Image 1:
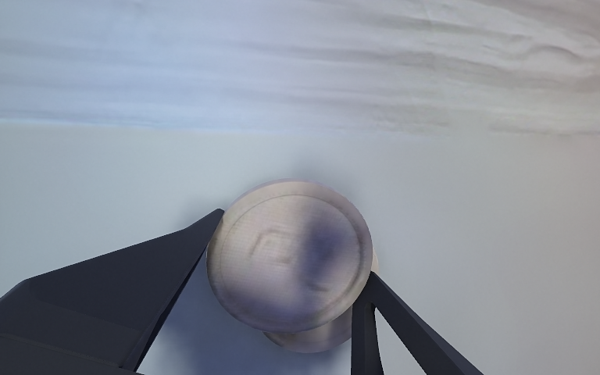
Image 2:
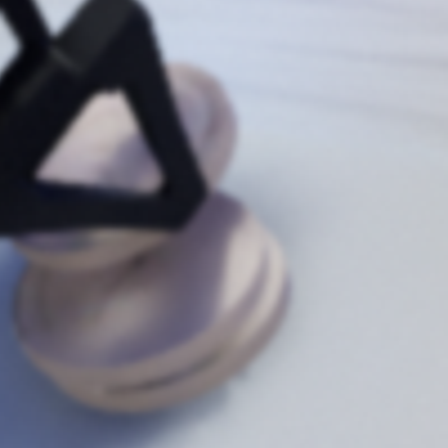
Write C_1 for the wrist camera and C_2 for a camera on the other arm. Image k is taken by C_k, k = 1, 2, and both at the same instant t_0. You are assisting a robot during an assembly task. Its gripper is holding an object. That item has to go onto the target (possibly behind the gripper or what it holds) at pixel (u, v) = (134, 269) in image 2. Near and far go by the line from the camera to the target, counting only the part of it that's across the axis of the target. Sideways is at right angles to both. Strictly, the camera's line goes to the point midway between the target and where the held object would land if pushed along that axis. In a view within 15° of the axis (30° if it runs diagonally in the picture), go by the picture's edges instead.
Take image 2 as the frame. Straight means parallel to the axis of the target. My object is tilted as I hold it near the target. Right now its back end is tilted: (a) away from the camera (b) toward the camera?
b

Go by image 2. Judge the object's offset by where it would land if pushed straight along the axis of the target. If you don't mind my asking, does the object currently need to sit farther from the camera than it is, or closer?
closer

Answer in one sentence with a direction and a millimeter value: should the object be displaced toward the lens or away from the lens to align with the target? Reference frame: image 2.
It should be displaced 30.2 mm toward the lens.

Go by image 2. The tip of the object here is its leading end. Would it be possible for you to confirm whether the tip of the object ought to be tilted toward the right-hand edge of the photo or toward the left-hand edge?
It ought to be tilted toward the left-hand edge.
